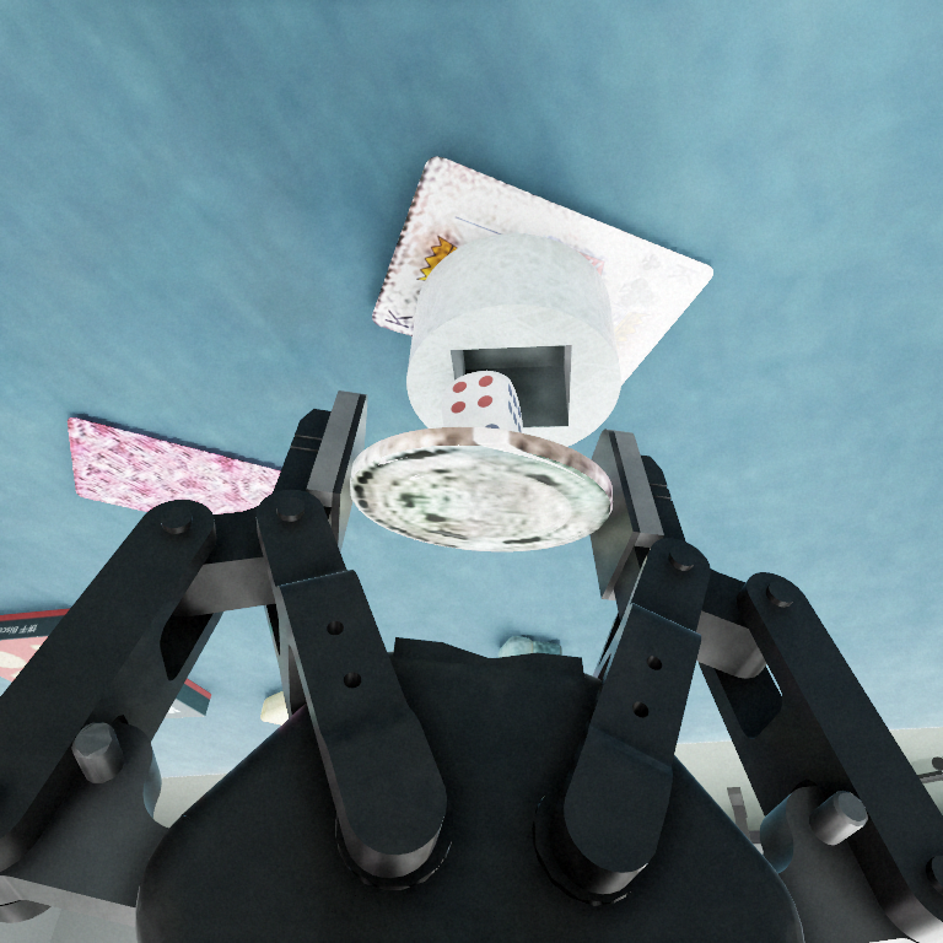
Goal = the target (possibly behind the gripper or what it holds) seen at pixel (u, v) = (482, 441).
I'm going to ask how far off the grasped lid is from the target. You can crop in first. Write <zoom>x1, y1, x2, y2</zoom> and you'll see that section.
<zoom>290, 280, 720, 710</zoom>
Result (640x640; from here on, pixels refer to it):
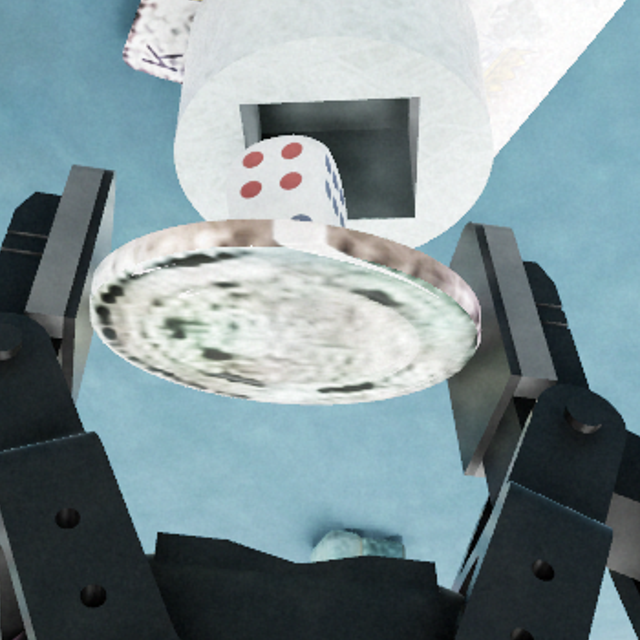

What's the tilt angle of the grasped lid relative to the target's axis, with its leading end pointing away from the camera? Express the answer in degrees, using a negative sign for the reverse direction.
-11

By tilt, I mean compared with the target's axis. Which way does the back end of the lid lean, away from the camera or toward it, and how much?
Away from the camera, 11 degrees.

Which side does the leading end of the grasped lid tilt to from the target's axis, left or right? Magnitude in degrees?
right, 2 deg

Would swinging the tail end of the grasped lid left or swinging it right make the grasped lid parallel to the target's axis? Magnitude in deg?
right, 2 deg

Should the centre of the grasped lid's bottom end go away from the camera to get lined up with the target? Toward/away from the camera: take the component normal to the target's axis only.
yes

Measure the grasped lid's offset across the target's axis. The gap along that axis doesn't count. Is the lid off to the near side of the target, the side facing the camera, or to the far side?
near

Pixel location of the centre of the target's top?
[286, 240]

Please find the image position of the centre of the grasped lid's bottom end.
[283, 316]

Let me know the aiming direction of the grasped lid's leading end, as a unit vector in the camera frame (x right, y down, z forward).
[0.08, -0.89, 0.44]

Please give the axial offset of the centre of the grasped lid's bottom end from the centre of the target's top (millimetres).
19.7 mm

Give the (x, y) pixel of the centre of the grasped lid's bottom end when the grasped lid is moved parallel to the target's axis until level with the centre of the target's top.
[287, 221]

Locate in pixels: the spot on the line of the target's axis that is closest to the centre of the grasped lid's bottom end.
[283, 334]
